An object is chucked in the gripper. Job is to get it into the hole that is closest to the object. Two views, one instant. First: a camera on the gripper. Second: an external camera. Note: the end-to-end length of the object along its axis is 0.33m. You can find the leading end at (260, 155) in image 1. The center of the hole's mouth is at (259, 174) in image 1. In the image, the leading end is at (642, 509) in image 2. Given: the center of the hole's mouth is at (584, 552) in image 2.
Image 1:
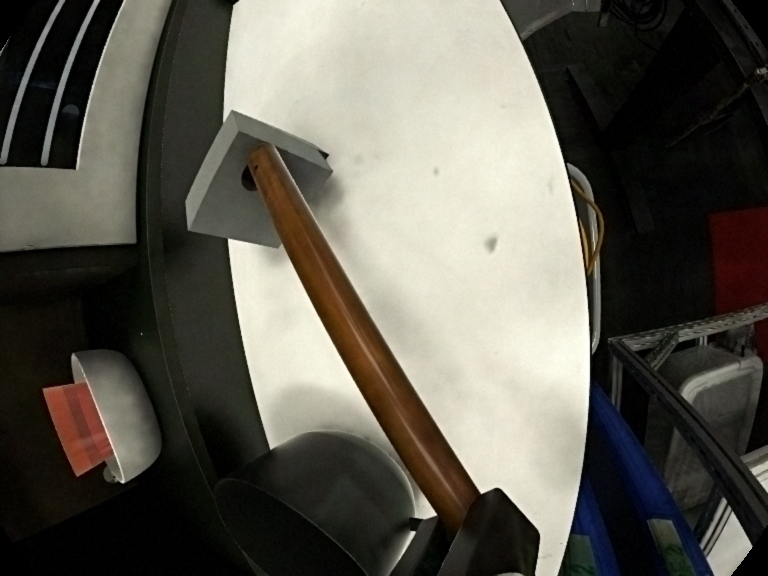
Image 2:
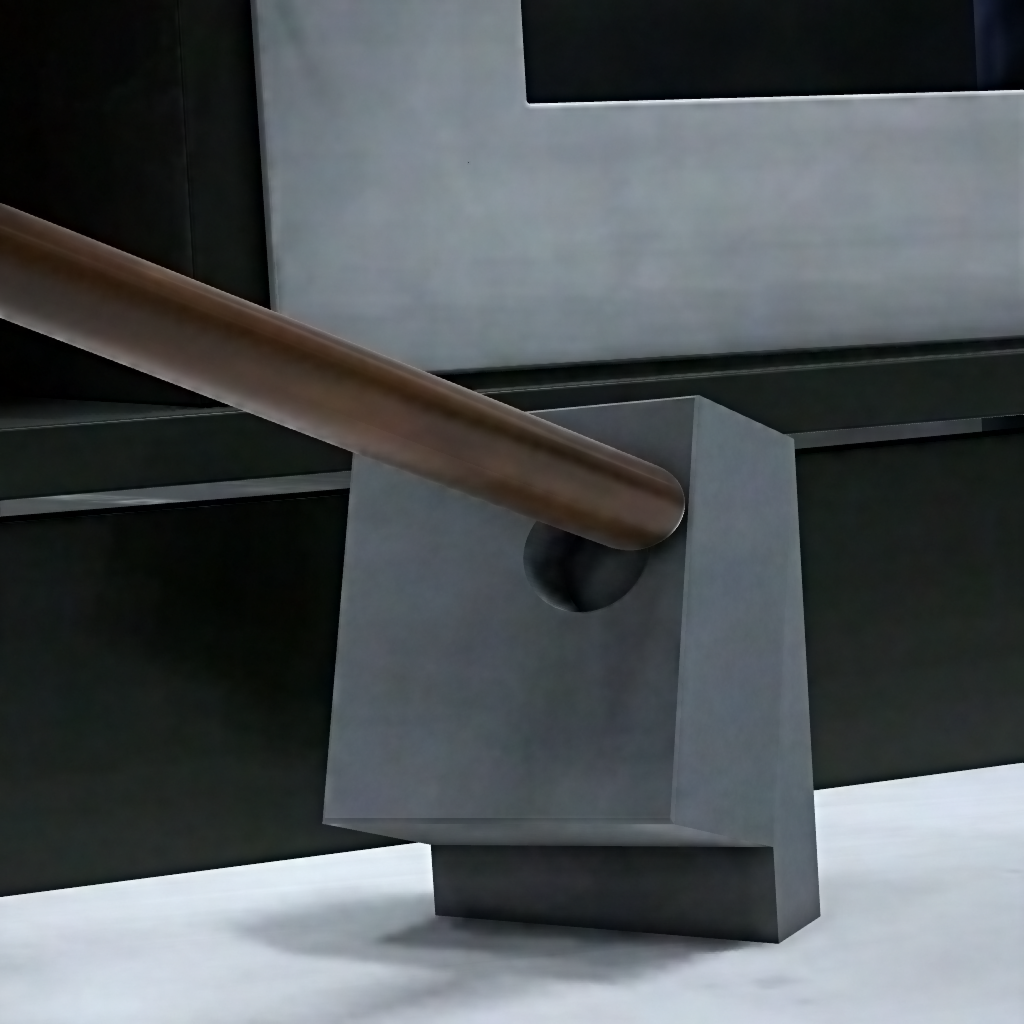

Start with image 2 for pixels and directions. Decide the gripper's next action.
Move the object 8.5 mm down in the image and 7.7 mm away from the camera. Then slide it straight in.
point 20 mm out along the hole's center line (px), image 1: (268, 196)
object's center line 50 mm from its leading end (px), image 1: (292, 217)
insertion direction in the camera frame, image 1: [-0.48, -0.75, 0.45]
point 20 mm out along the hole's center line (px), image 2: (505, 524)
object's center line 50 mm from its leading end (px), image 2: (439, 432)
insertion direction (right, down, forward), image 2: [0.56, 0.21, 0.80]
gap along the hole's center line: 1.4 mm
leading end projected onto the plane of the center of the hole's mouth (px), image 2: (647, 511)
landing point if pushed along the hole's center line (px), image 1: (260, 154)
